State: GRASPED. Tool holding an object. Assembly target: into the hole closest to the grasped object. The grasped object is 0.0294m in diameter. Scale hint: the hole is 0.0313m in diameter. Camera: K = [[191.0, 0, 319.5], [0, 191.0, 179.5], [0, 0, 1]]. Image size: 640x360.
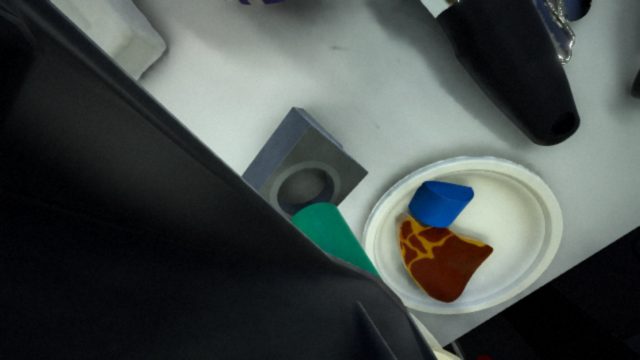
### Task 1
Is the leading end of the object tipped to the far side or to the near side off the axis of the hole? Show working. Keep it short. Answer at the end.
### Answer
Leading end at (314, 222)
10 mm back along its center line: (321, 237)
If it were straight, that would be at (320, 236)
The difference has a component of 1.4 px to the far side
At about 1.26 px/mm, that's 1.4 / 1.26 = 1.1 mm
Its back end leans asin(1.1 / 10) = 6° that way, so its leading end points to the near side
=> Near side
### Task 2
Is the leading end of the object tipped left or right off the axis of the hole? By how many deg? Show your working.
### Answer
Leading end at (314, 222)
10 mm back along its center line: (321, 237)
If it were straight, that would be at (320, 236)
The difference has a component of 0.1 px right
At about 2.04 px/mm, that's 0.1 / 2.04 = 0.0 mm
Its back end leans asin(0.0 / 10) = 0° that way
=> 0°
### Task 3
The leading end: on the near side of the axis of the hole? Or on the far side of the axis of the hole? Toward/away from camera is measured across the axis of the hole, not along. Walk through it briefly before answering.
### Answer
Leading end at (314, 222), hole at (307, 193)
Gap along the axis ≈ 8.2 mm
Pushed straight in, it lands at (309, 212)
Its miss has a component of 17.5 px to the far side
Scale that way ≈ 1.35 px/mm
Offset = 17.5 / 1.35 = 13.0 mm
=> Far side
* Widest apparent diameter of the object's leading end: 56 px
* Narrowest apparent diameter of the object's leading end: 33 px
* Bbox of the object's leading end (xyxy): [287, 201, 338, 240]
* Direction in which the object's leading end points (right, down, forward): [-0.37, -0.59, 0.71]
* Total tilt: 6°
